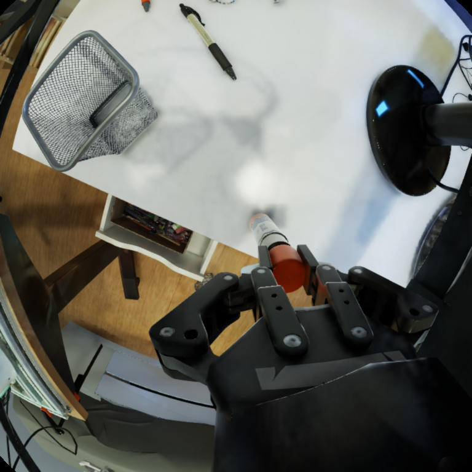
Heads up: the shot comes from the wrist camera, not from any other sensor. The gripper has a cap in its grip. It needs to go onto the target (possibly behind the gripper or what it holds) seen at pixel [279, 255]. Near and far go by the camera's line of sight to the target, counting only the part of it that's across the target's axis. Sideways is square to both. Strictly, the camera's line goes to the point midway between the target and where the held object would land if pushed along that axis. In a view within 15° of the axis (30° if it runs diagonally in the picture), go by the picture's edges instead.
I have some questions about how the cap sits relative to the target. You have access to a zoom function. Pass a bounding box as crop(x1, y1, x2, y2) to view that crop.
crop(250, 210, 350, 310)
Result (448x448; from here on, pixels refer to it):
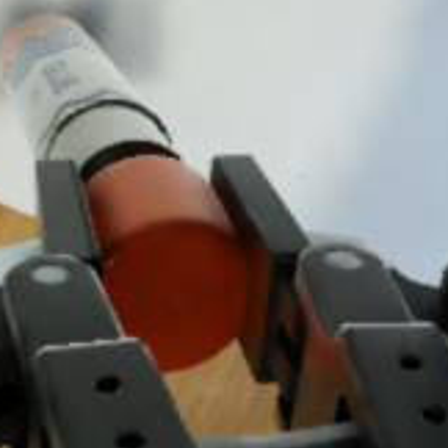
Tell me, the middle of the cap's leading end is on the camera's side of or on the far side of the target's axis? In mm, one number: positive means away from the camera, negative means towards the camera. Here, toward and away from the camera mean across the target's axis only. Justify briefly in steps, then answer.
Leading end at (144, 229), target at (131, 202)
Gap along the axis ≈ 8.2 mm
Pushed straight on, it lands at (132, 210)
Its miss has a component of 7.4 px away from the camera
Scale that way ≈ 5.05 px/mm
Offset = 7.4 / 5.05 = 1.5 mm
Answer: 1.5
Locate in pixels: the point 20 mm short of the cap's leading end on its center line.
(165, 288)
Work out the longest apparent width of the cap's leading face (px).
159 px
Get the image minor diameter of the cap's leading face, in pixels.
139 px
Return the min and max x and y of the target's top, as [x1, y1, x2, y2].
[65, 139, 195, 262]
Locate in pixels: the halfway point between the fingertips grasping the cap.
(142, 213)
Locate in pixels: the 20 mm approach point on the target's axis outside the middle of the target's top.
(160, 251)
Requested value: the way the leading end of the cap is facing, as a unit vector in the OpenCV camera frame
[0.02, -0.34, 0.94]
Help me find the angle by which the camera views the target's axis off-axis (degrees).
27°
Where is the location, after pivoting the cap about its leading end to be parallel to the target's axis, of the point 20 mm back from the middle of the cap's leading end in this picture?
(175, 282)
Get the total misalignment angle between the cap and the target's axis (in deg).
5°
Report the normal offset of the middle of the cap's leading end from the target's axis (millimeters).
1.5 mm
